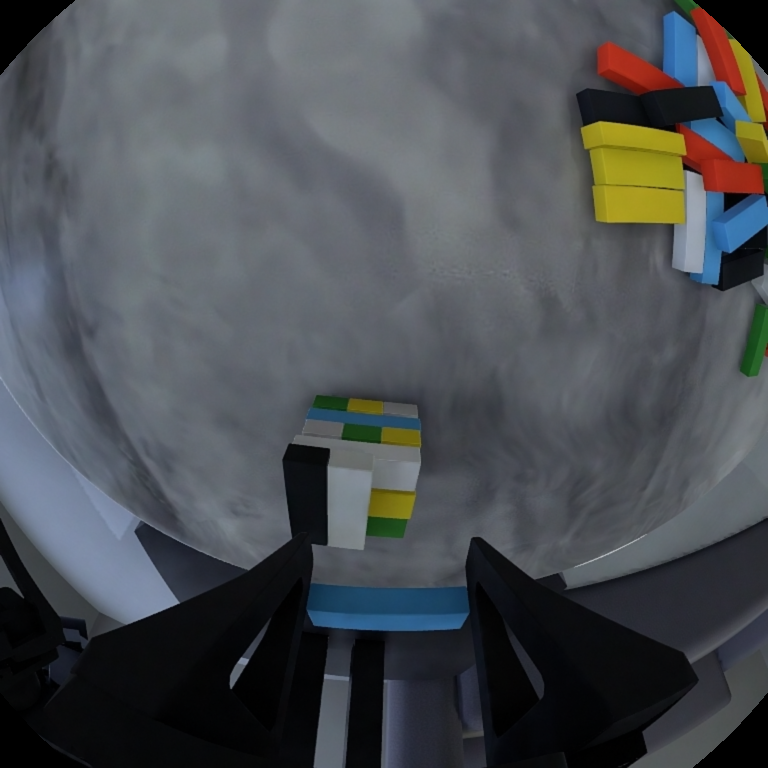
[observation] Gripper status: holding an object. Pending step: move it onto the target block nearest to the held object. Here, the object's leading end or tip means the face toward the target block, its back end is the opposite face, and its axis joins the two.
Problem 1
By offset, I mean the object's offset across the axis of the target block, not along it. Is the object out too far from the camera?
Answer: No
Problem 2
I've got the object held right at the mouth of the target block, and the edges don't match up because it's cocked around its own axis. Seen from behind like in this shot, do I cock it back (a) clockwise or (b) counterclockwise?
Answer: a
